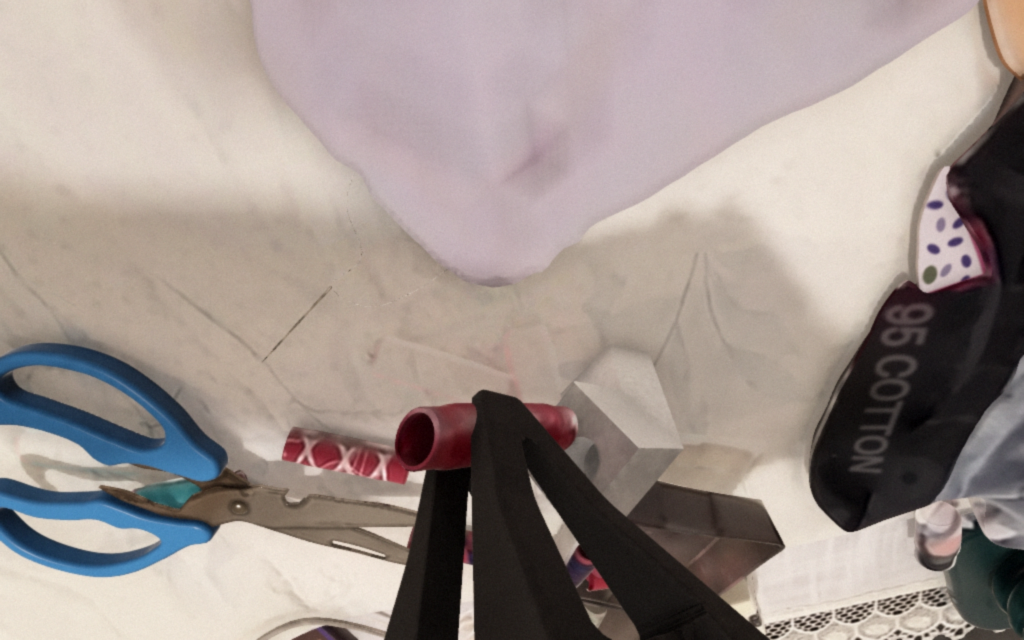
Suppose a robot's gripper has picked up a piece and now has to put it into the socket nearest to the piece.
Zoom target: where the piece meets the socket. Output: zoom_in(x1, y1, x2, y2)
zoom_in(340, 290, 650, 600)
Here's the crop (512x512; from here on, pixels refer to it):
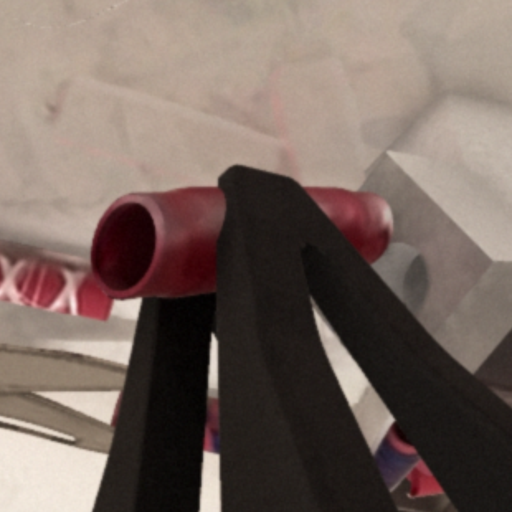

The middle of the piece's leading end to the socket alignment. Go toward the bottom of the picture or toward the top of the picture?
down

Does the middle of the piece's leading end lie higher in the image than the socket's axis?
yes

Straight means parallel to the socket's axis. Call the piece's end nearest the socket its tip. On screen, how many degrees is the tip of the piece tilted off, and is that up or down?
4°, up

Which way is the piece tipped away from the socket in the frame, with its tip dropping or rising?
rising

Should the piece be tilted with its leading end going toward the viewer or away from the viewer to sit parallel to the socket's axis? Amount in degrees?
toward, 1 deg
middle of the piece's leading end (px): [361, 229]
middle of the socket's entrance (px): [391, 285]
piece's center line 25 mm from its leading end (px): [276, 235]
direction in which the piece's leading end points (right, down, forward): [0.61, 0.12, 0.78]
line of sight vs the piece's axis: 33 deg
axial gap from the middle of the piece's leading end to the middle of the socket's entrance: 12.0 mm
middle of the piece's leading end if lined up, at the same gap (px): [356, 286]
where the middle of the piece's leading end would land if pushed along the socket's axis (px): [396, 232]
